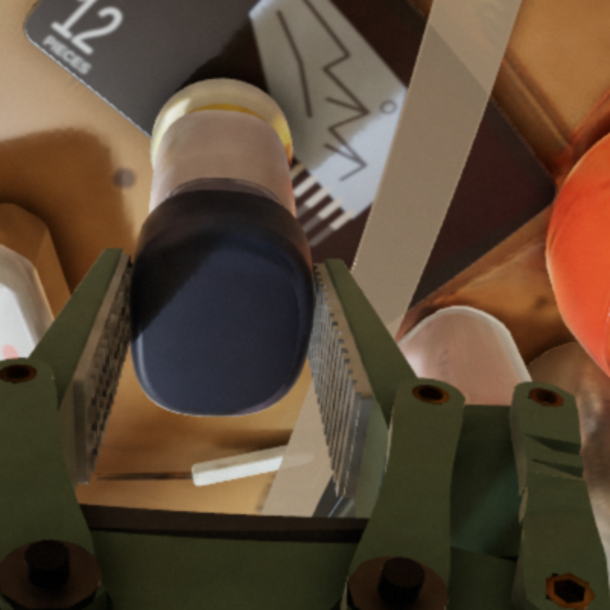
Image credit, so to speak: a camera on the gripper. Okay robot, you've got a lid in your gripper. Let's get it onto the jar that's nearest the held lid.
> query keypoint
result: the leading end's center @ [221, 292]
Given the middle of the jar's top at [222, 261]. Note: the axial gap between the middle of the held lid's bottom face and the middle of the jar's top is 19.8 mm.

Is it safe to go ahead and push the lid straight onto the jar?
No. Move the lid 4.2 mm farther from the camera. Then guide it straight on.
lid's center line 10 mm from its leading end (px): [221, 317]
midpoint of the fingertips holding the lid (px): [221, 298]
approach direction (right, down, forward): [0.06, -0.62, 0.78]
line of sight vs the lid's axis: 38°
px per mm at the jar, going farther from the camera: 2.9
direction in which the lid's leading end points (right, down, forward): [0.07, -0.63, 0.77]
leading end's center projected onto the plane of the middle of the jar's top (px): [221, 249]
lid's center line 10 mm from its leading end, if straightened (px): [221, 317]
